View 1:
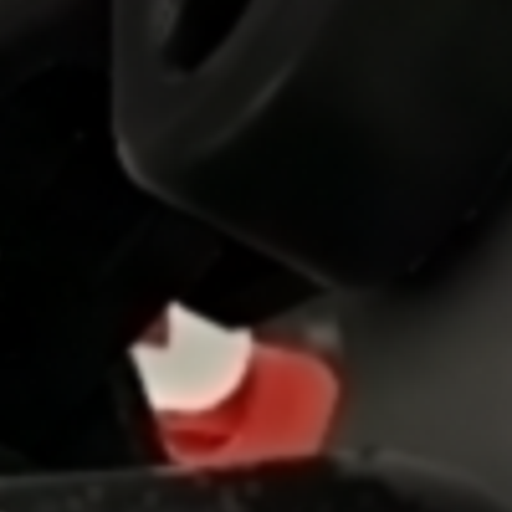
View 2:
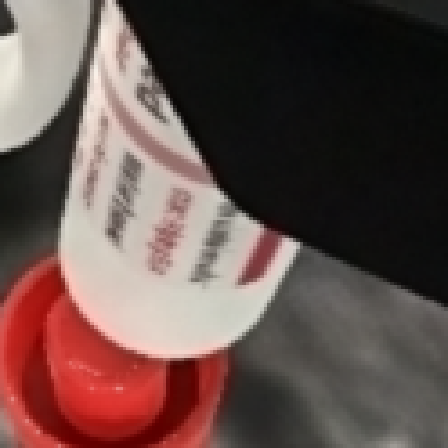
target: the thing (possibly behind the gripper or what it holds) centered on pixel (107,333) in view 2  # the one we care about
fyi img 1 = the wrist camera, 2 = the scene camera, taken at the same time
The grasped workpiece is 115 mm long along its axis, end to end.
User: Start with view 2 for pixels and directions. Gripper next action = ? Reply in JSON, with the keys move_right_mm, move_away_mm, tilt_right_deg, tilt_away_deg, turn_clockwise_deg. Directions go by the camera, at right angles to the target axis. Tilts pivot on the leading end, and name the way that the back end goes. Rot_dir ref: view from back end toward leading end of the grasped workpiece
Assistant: {"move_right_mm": -4.8, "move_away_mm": -5.5, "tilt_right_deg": -6, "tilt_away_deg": 3, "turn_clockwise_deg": 0}
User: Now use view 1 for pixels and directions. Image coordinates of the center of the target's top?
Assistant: [176, 392]
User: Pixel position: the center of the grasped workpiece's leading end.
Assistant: [196, 347]
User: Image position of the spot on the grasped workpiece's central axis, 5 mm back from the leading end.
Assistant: [175, 343]
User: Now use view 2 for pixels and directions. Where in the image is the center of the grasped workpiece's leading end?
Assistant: [167, 253]
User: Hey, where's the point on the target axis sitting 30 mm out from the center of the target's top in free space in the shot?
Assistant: [98, 187]
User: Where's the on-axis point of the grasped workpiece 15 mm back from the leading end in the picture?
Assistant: [190, 190]
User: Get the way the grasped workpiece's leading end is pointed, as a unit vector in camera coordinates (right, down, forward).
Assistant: [-0.01, 0.43, 0.90]
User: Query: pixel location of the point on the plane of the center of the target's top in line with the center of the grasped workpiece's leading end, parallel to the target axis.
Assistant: [167, 264]
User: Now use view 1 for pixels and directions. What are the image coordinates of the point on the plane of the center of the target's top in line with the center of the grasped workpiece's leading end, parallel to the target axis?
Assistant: [208, 349]
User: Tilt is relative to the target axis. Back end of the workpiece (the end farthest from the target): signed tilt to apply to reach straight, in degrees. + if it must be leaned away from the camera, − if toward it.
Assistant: 6°
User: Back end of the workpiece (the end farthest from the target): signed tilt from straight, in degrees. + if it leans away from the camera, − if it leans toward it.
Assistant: -6°
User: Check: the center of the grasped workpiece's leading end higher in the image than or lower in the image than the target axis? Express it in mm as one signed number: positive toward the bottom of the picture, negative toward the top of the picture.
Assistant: -6.4
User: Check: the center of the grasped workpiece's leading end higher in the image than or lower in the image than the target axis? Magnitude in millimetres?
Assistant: Higher, 6.4 mm
